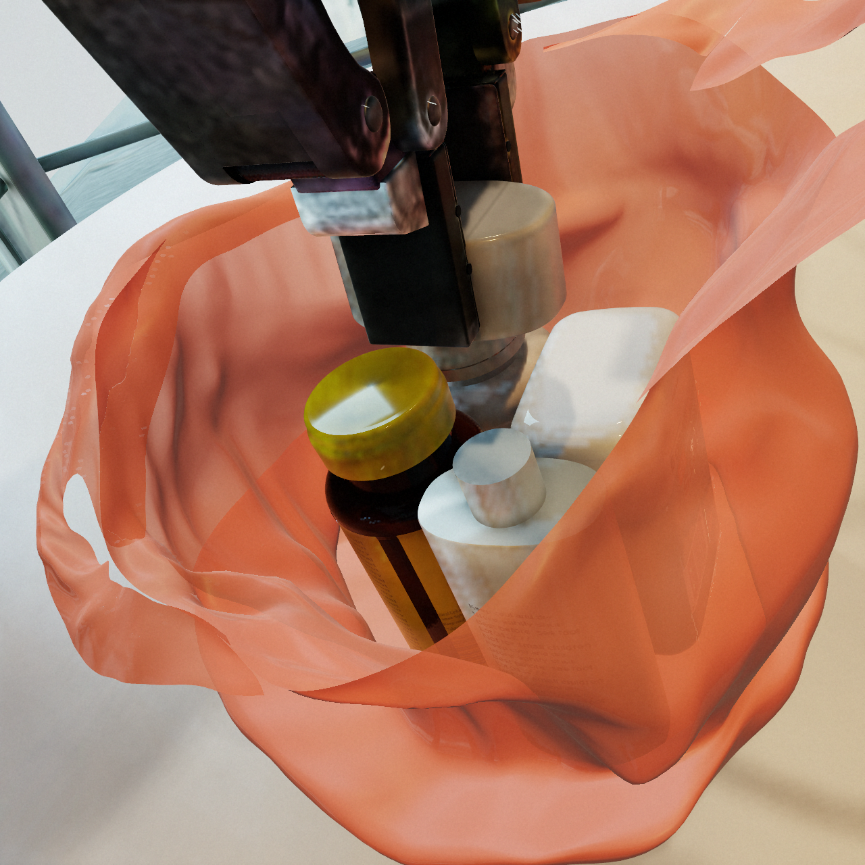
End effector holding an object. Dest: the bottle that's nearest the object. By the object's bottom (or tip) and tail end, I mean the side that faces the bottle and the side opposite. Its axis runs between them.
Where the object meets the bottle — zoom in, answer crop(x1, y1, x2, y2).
crop(240, 160, 580, 500)
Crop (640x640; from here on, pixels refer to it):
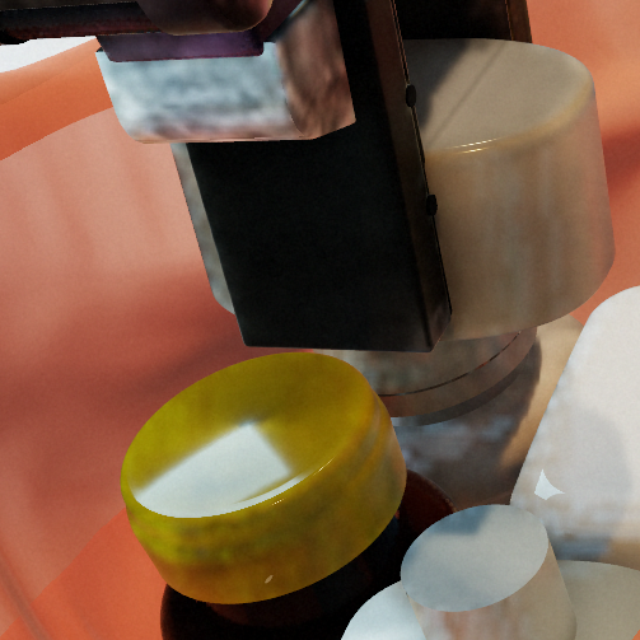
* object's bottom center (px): (407, 267)
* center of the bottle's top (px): (473, 556)
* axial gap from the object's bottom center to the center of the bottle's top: 34.3 mm
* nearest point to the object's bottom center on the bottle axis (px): (382, 322)
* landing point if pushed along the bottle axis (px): (492, 499)

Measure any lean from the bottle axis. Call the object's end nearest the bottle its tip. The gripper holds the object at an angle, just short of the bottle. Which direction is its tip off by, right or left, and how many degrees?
Left, 7 degrees

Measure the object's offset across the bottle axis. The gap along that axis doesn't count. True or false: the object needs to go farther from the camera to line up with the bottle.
False
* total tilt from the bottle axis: 7°
